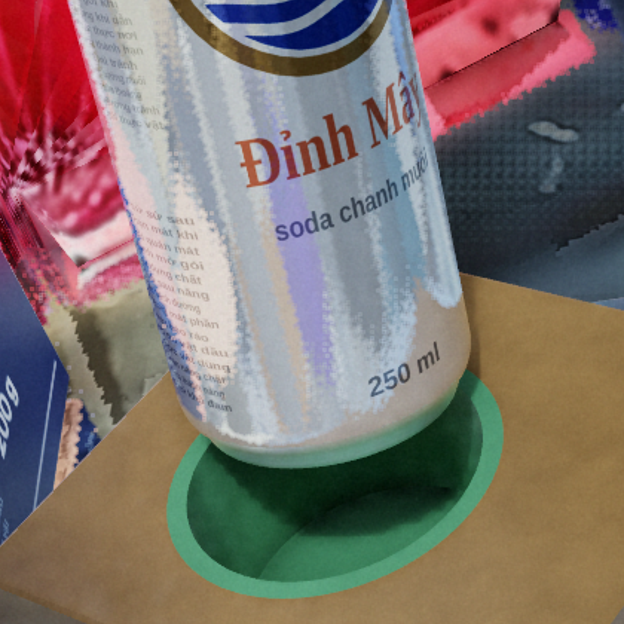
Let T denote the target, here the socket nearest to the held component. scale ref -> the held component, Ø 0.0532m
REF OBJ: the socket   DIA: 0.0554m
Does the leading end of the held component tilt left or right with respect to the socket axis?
Left

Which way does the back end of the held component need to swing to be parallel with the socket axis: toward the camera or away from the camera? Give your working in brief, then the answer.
If it were straight, the held component would be seen about 52° from end-on
It's seen about 61° from end-on
Its back end leans 61 - 52 = 9° away from the camera, so its leading end points toward the camera
Answer: Toward

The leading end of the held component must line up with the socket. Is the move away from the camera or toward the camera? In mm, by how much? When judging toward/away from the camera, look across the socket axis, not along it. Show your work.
Leading end at (332, 400), socket at (333, 466)
Gap along the axis ≈ 7.4 mm
Pushed straight in, it lands at (344, 429)
Its miss has a component of 29.5 px away from the camera
Scale that way ≈ 3.54 px/mm
Offset = 29.5 / 3.54 = 8.3 mm
Answer: Toward, 8.3 mm

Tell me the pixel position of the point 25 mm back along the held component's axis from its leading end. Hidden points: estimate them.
(303, 278)

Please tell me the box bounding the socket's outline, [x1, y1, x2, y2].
[187, 361, 482, 581]

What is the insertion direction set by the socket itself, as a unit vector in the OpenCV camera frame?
[0.27, 0.72, 0.64]

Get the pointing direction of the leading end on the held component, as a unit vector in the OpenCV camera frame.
[0.18, 0.85, 0.50]

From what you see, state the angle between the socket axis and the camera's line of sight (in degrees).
50 deg

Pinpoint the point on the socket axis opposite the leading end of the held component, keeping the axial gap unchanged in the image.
(320, 437)
